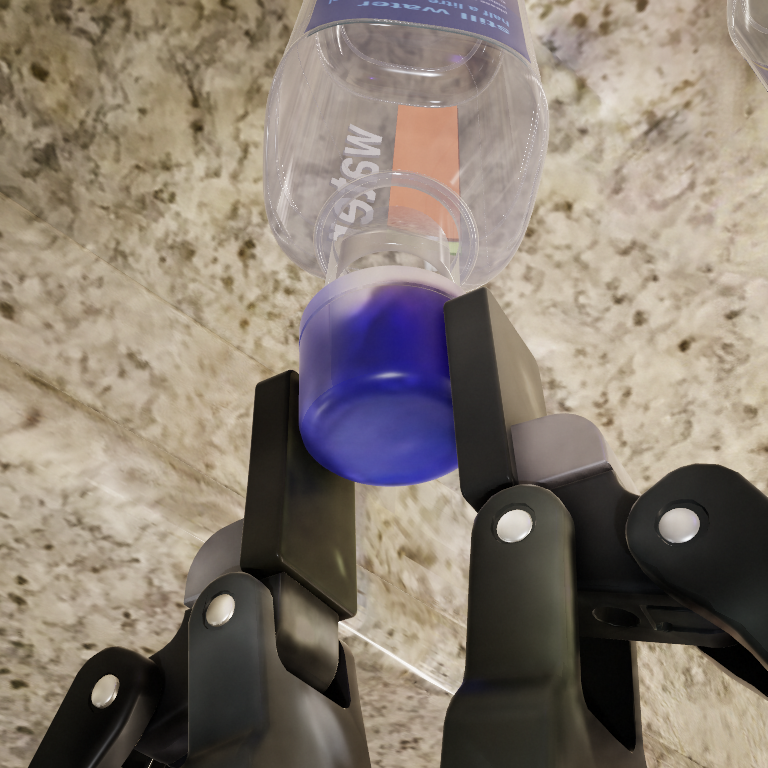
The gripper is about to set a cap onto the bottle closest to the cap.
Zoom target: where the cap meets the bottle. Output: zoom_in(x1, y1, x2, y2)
zoom_in(210, 70, 630, 490)
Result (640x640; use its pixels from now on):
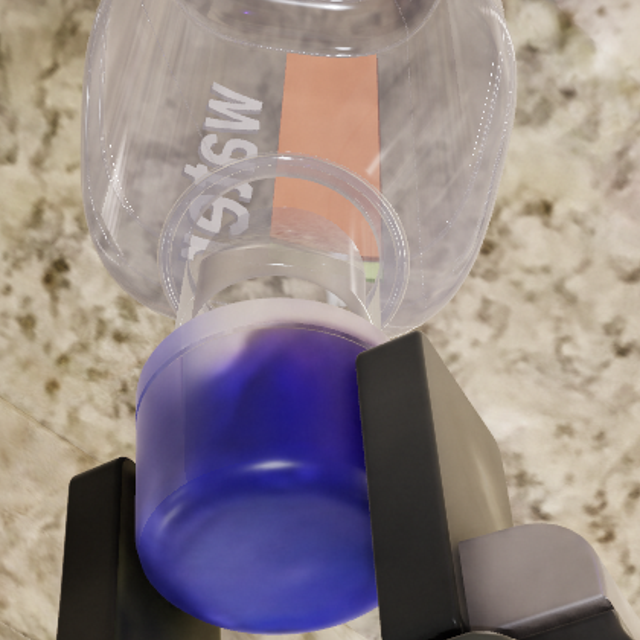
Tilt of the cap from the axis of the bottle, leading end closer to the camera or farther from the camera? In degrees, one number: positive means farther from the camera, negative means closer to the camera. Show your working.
If it were straight, the cap would be seen about 37° from end-on
It's seen about 46° from end-on
Its rear end leans 46 - 37 = 9° farther from the camera, so its leading end points closer to the camera
Final answer: -9
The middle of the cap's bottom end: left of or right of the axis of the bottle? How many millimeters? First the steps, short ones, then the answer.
Leading end at [273, 398], bottle at [276, 352]
Gap along the axis ≈ 13.0 mm
Pushed straight on, it lands at [278, 332]
Its miss has a component of 0.6 px right
Scale that way ≈ 8.32 px/mm
Offset = 0.6 / 8.32 = 0.1 mm
Final answer: right, 0.1 mm
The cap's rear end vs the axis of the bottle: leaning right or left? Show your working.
Leading end at [273, 398]
20 mm back along its center line: [281, 539]
If it were straight, that would be at [264, 518]
The difference has a component of 19.0 px right
At about 9.8 px/mm, that's 19.0 / 9.8 = 1.9 mm
Its rear end leans asin(1.9 / 20) = 5° that way, so its leading end points left
Final answer: right
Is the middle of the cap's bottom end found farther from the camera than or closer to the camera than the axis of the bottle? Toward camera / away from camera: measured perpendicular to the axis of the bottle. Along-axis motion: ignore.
closer
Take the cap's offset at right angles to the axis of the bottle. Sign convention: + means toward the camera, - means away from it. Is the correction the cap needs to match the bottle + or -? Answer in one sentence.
The correction is -.
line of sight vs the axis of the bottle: 35°
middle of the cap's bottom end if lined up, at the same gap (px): [271, 418]
